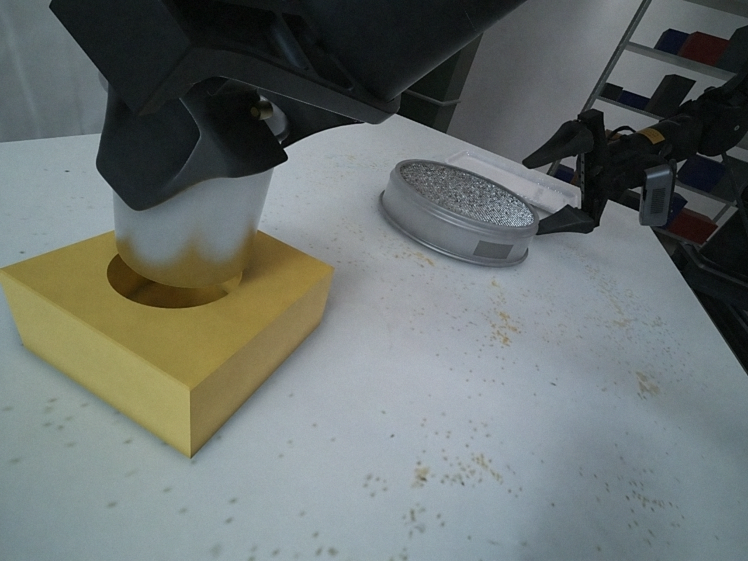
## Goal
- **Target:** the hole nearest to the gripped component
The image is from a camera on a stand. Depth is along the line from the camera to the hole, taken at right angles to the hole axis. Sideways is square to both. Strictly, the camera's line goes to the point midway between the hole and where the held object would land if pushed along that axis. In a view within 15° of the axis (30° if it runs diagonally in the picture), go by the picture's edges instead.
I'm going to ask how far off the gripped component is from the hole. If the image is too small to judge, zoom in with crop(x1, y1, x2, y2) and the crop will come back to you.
crop(60, 90, 310, 340)
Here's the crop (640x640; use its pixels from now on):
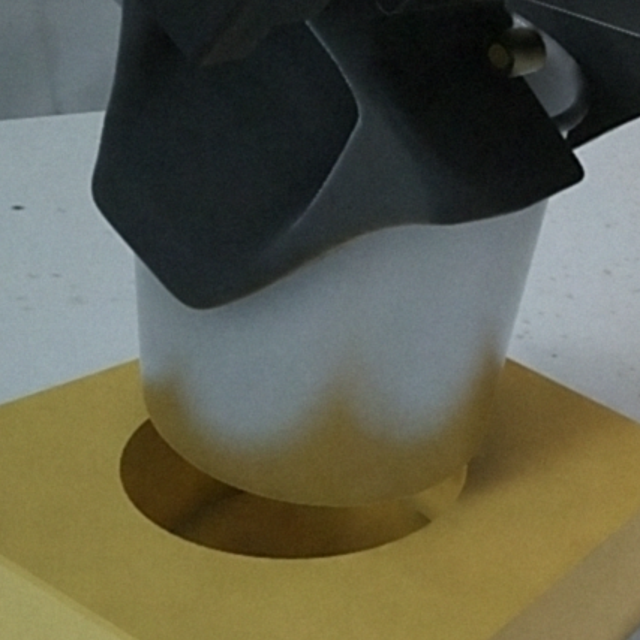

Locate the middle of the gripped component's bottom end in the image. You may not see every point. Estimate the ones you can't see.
[326, 408]

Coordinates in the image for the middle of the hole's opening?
[305, 457]

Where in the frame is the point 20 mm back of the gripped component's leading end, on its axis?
[335, 329]

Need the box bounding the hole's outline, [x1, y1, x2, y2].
[120, 376, 465, 558]

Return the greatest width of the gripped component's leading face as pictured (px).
333

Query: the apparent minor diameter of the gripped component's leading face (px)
188

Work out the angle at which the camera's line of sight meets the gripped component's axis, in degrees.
51

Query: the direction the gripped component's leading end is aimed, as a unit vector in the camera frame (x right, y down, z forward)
[-0.38, 0.72, 0.58]

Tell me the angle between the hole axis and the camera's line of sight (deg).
54

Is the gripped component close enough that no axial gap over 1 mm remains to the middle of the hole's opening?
No

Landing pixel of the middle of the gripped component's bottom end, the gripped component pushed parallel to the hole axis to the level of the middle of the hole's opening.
[327, 455]

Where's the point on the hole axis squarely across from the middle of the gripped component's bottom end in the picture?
[304, 409]

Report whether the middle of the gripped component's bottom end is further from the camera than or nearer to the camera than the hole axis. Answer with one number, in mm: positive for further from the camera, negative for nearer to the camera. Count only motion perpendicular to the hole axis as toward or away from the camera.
1

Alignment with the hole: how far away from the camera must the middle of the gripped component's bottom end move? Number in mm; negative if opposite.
-1

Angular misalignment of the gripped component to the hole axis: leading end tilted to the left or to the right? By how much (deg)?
5° left

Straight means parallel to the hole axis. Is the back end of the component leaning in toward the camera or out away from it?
toward

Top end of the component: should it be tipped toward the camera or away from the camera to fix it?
away

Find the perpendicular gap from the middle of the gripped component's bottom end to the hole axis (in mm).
4
